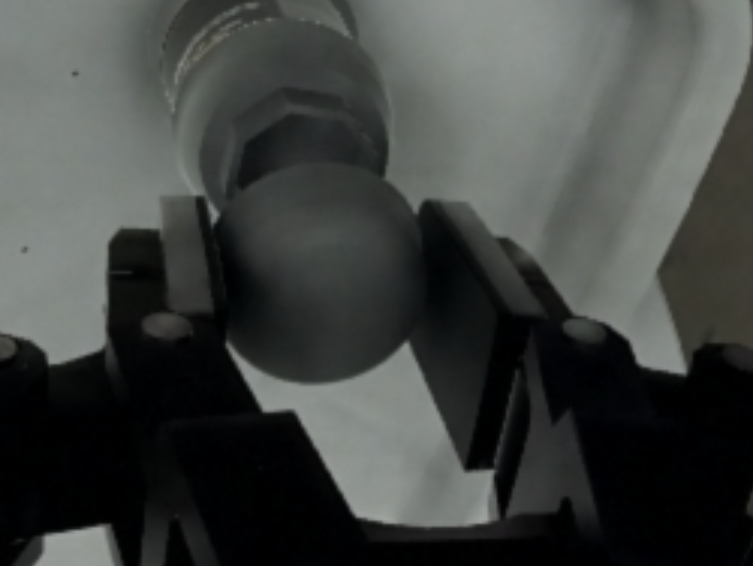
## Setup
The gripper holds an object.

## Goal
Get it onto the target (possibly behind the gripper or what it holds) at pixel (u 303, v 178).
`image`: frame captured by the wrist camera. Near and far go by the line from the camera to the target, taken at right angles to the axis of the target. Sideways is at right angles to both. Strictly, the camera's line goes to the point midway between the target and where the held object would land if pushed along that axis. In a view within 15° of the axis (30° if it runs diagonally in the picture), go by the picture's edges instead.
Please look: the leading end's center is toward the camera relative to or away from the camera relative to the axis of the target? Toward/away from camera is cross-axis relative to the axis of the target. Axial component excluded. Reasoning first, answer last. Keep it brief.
Leading end at (313, 260), target at (303, 178)
Gap along the axis ≈ 21.6 mm
Pushed straight on, it lands at (292, 198)
Its miss has a component of 14.8 px away from the camera
Scale that way ≈ 5.85 px/mm
Offset = 14.8 / 5.85 = 2.5 mm
Final answer: Away

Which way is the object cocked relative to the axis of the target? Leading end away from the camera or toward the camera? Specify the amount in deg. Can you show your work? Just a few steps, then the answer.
Leading end at (313, 260)
10 mm back along its center line: (324, 301)
If it were straight, that would be at (325, 294)
The difference has a component of 6.5 px away from the camera
At about 6.52 px/mm, that's 6.5 / 6.52 = 1.0 mm
Its tail end leans asin(1.0 / 10) = 6° that way, so its leading end points toward the camera
Final answer: 6 degrees toward
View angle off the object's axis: 34 degrees
